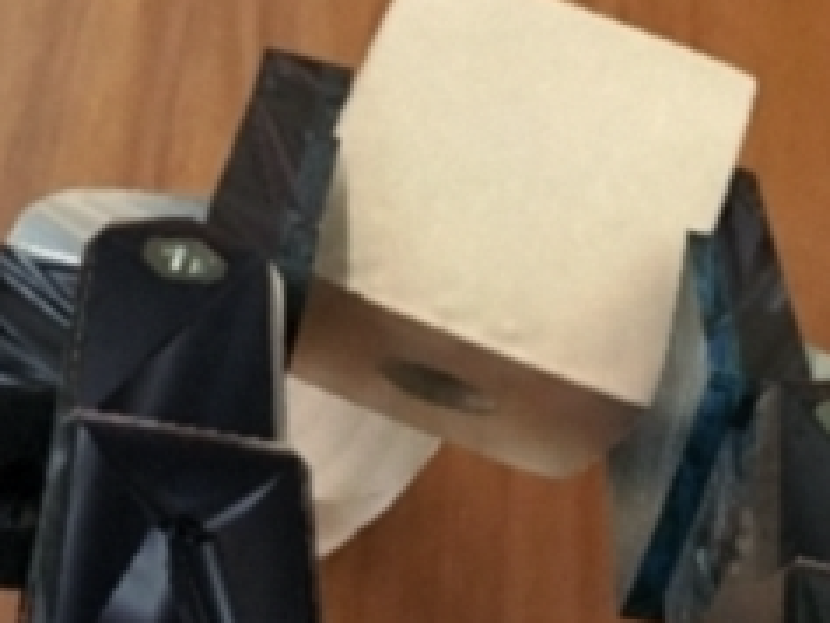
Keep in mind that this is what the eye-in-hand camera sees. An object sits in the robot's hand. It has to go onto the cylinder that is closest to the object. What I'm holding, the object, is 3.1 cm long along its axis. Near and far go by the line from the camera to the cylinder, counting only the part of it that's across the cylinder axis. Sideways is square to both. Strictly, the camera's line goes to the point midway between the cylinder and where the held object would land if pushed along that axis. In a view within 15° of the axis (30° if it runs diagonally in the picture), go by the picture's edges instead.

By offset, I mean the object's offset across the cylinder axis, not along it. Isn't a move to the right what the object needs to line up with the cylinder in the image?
No

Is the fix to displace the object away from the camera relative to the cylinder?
No

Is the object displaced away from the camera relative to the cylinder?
Yes

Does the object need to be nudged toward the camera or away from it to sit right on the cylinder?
Toward it
